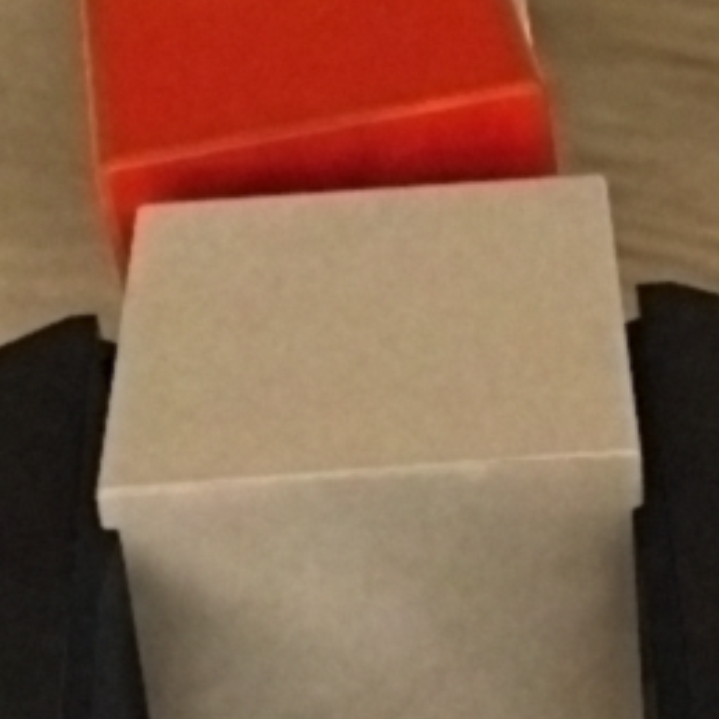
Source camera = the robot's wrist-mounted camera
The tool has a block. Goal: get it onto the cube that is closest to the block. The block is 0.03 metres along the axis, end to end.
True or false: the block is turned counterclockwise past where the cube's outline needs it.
False

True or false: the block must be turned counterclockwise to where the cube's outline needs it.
True

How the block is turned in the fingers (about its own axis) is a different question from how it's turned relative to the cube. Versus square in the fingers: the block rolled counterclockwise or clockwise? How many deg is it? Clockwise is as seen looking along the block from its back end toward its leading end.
0 degrees

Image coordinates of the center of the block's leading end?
(393, 381)

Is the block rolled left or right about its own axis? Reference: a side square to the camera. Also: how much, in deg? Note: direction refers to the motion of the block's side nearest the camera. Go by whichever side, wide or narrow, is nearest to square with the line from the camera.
5 degrees left

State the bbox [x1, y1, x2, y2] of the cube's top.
[85, 80, 598, 521]

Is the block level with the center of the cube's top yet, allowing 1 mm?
no

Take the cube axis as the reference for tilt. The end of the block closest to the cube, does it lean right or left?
It leans right.

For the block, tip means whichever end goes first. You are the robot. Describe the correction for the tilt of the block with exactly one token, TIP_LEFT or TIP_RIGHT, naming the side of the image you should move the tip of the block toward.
TIP_LEFT

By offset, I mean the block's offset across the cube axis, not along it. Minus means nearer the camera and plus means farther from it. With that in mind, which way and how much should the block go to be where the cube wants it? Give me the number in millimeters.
-2.0 mm

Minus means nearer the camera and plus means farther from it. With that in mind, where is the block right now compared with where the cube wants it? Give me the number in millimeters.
+2.0 mm

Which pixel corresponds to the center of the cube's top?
(356, 309)

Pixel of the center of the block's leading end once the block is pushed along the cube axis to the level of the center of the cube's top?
(381, 329)

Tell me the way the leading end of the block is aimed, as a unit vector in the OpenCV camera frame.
[-0.09, -0.58, 0.81]

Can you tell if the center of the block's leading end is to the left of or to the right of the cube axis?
right

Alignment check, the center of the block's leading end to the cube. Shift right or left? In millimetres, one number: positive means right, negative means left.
-1.4
